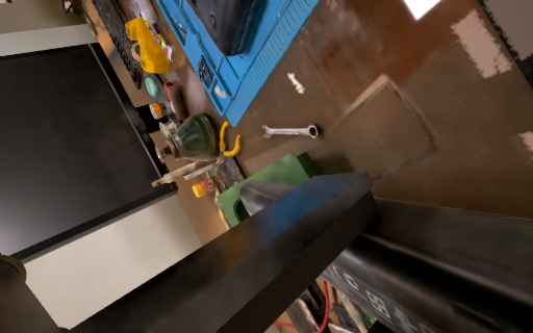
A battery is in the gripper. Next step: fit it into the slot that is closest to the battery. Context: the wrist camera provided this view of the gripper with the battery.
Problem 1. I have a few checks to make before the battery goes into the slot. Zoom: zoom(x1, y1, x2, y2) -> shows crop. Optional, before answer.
zoom(110, 10, 420, 320)
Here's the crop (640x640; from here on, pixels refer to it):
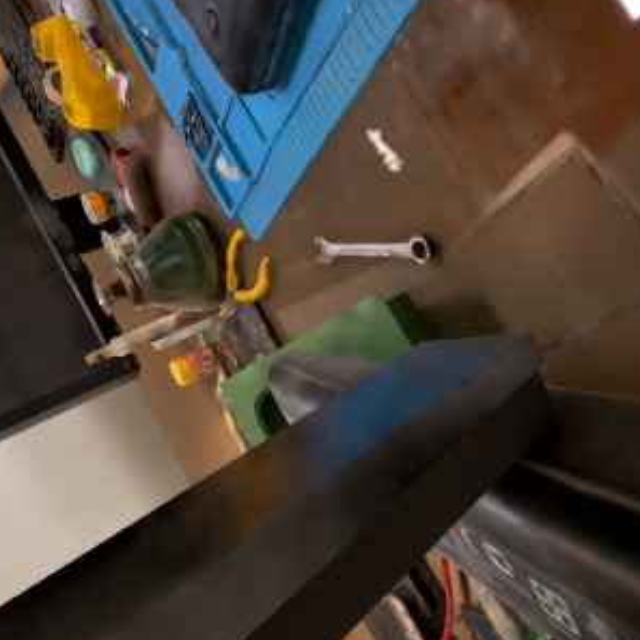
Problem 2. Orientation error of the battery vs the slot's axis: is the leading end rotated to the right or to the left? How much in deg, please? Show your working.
Leading end at (305, 407)
50 mm back along its center line: (353, 429)
If it were straight, that would be at (304, 404)
The difference has a component of 49.5 px to the right
At about 3.28 px/mm, that's 49.5 / 3.28 = 15.1 mm
Its tail end leans asin(15.1 / 50) = 18° that way, so its leading end points to the left
Answer: left, 18°
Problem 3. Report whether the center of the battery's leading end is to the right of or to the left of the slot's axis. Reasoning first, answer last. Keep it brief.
Leading end at (305, 407), slot at (293, 437)
Gap along the axis ≈ 11.4 mm
Pushed straight in, it lands at (305, 407)
Its miss has a component of 11.6 px to the right
Scale that way ≈ 2.43 px/mm
Offset = 11.6 / 2.43 = 4.8 mm
Answer: right
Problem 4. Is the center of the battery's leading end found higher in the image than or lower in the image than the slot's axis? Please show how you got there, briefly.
Leading end at (305, 407), slot at (293, 437)
Gap along the axis ≈ 11.4 mm
Pushed straight in, it lands at (305, 407)
Its miss has a component of 29.8 px toward the top of the picture
Scale that way ≈ 2.47 px/mm
Offset = 29.8 / 2.47 = 12.1 mm
Answer: higher
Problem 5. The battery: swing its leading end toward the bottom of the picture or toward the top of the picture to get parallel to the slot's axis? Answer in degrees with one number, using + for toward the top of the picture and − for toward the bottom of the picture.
-9
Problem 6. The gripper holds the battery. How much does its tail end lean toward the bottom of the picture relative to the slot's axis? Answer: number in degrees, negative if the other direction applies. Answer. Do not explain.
9
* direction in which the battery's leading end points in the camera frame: [-0.33, 0.01, 0.95]
